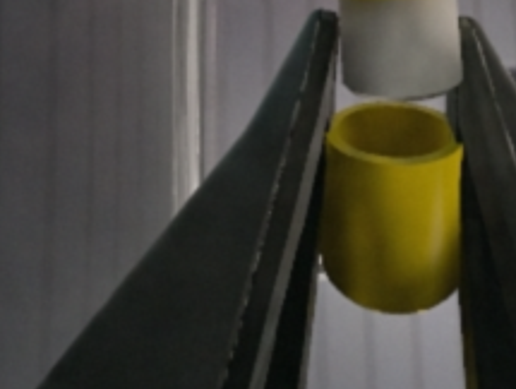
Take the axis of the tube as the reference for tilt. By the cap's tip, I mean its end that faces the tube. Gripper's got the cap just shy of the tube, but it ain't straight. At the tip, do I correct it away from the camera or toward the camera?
Away

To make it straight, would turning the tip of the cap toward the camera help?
No

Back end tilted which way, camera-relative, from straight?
Away from the camera.

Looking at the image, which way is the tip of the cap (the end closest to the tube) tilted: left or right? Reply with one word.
right

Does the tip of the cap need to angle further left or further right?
Further left

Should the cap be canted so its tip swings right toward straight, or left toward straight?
Left

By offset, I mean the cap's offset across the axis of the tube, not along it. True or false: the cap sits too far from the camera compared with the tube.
True

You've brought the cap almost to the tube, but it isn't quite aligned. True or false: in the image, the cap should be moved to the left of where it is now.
False
